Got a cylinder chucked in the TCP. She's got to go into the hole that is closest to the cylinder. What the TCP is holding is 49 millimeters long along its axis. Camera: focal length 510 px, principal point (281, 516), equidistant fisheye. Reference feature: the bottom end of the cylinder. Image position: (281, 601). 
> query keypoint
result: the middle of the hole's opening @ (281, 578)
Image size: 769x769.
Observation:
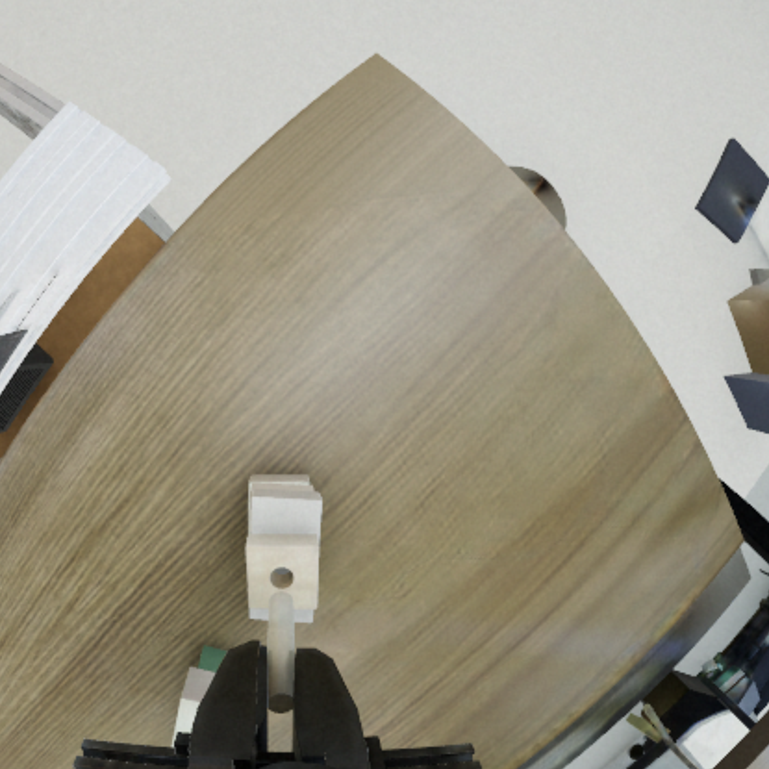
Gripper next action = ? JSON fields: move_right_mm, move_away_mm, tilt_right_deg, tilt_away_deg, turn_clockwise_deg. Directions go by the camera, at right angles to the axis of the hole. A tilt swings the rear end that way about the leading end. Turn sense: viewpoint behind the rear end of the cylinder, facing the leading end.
{"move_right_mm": 0.1, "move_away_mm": 4.9, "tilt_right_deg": 0, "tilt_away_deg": -10, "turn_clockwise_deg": 0}
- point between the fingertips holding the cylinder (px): (280, 674)
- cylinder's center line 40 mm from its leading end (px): (280, 681)
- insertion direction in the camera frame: [0.01, -0.30, 0.95]
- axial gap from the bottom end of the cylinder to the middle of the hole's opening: 30.7 mm
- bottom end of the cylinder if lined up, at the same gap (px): (281, 613)
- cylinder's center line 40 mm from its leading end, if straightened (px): (280, 664)
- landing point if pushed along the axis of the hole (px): (281, 567)
